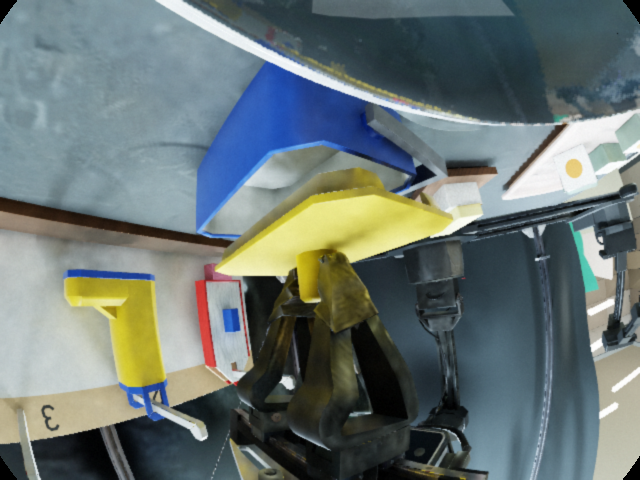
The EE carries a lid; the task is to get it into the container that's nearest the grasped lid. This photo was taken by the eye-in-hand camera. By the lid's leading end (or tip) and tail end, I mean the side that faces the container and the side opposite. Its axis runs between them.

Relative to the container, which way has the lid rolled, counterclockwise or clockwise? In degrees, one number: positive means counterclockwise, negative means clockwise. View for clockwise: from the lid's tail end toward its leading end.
1

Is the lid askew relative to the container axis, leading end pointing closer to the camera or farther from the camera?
Farther

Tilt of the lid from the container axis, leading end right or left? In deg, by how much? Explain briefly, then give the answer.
Leading end at (314, 229)
10 mm back along its center line: (316, 248)
If it were straight, that would be at (316, 248)
The difference has a component of 0.2 px left
At about 2.0 px/mm, that's 0.2 / 2.0 = 0.1 mm
Its tail end leans asin(0.1 / 10) = 1° that way, so its leading end points right
=> Right, 1 deg
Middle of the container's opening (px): (289, 211)
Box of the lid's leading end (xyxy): [219, 157, 442, 257]
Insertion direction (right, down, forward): [-0.13, -0.97, 0.19]
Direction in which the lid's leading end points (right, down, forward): [-0.12, -0.96, 0.27]
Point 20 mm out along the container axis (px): (293, 249)
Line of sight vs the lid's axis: 72 deg
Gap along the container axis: 11.4 mm
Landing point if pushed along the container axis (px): (311, 208)
